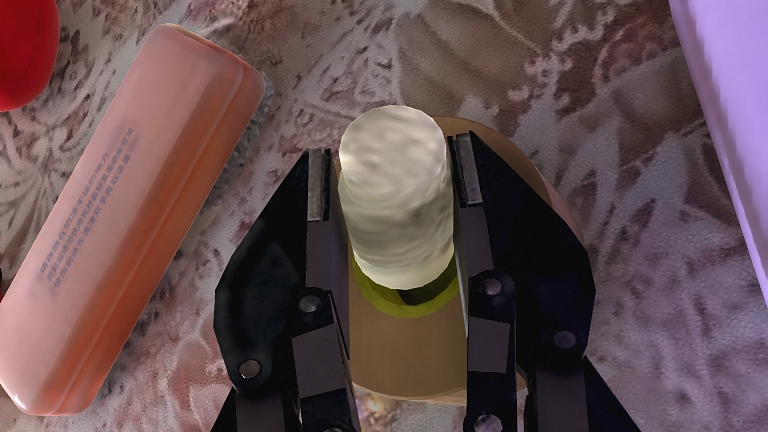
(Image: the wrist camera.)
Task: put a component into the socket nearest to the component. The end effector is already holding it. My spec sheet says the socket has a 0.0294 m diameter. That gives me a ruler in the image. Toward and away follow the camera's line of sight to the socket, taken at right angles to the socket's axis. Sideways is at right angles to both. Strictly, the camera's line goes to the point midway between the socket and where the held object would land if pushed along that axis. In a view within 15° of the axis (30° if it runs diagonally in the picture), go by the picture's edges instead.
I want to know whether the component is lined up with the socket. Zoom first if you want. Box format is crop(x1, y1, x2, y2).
crop(190, 70, 550, 430)
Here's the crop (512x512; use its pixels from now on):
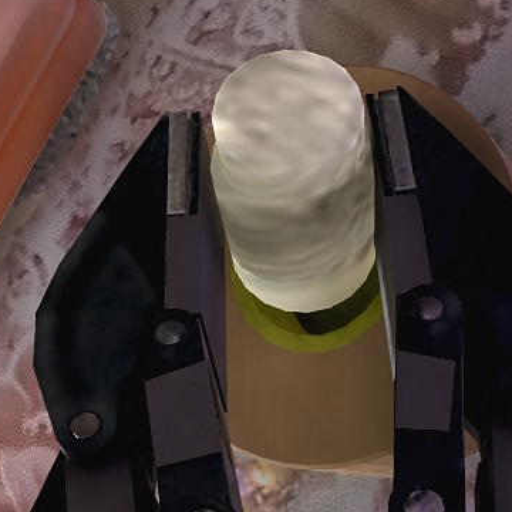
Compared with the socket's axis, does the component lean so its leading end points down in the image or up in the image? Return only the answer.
down
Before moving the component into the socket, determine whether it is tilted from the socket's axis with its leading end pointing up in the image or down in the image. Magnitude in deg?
23° down
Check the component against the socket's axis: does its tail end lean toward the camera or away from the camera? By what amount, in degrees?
13° toward
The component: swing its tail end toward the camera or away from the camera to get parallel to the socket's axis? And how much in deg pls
13° away
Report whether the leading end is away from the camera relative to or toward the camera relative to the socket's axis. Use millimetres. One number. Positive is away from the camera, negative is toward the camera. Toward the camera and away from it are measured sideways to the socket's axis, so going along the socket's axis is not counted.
-0.4
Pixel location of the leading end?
(304, 250)
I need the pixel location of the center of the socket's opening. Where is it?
(314, 255)
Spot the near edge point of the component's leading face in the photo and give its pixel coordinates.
(362, 288)
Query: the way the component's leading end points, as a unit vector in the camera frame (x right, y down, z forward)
[0.08, 0.51, 0.86]
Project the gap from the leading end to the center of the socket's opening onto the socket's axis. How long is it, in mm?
5.2 mm
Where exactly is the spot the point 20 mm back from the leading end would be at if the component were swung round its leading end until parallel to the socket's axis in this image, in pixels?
(250, 221)
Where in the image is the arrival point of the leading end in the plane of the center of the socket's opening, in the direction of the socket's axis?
(316, 256)
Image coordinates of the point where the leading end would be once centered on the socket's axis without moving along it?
(302, 249)
